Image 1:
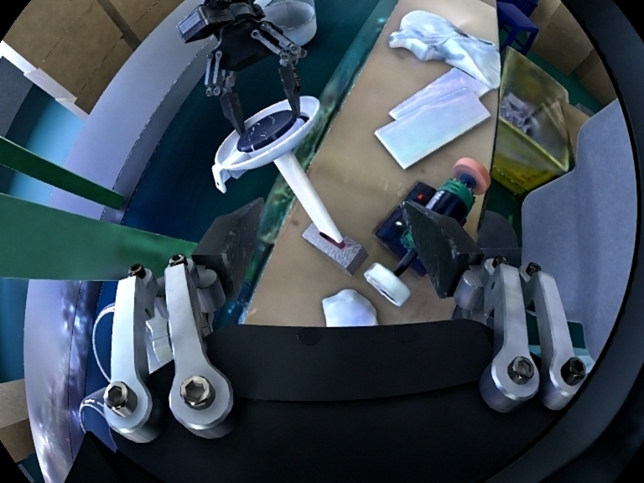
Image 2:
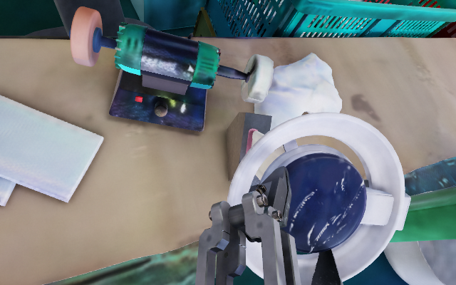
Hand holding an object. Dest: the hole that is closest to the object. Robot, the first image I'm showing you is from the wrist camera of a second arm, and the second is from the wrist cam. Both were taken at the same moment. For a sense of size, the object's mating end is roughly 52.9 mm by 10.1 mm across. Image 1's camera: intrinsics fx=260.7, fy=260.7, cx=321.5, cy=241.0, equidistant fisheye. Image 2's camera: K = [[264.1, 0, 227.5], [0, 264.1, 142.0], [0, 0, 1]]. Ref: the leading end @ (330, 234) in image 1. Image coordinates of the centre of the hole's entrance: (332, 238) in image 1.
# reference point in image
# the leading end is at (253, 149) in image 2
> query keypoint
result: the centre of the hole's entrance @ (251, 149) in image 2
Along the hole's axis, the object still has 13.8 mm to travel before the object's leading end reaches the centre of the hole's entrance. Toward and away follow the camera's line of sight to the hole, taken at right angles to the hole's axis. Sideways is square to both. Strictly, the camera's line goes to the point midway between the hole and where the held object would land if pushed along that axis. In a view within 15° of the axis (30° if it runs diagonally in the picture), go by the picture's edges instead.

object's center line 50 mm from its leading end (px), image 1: (317, 213)
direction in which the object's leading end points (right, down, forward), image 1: [0.38, 0.57, 0.73]
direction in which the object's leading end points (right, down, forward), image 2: [-0.14, -0.18, 0.97]
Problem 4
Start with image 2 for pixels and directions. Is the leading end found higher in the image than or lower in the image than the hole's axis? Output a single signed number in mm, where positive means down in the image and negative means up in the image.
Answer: -1.8
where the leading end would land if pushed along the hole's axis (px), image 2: (250, 147)
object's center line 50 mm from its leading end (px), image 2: (263, 157)
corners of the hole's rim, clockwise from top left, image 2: (249, 130), (257, 131), (252, 168), (244, 167)
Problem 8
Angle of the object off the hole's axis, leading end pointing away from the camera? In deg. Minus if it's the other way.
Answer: 5
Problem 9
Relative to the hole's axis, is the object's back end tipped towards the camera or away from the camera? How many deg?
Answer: towards, 5°
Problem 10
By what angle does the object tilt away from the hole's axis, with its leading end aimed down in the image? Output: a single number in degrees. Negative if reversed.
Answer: -6
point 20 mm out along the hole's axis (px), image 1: (327, 232)
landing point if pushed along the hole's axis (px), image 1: (333, 238)
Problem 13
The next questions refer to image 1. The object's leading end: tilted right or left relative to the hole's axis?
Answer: left
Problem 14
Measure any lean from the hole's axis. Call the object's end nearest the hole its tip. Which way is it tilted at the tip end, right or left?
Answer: left
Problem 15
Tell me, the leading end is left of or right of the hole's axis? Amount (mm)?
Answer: right, 1.7 mm
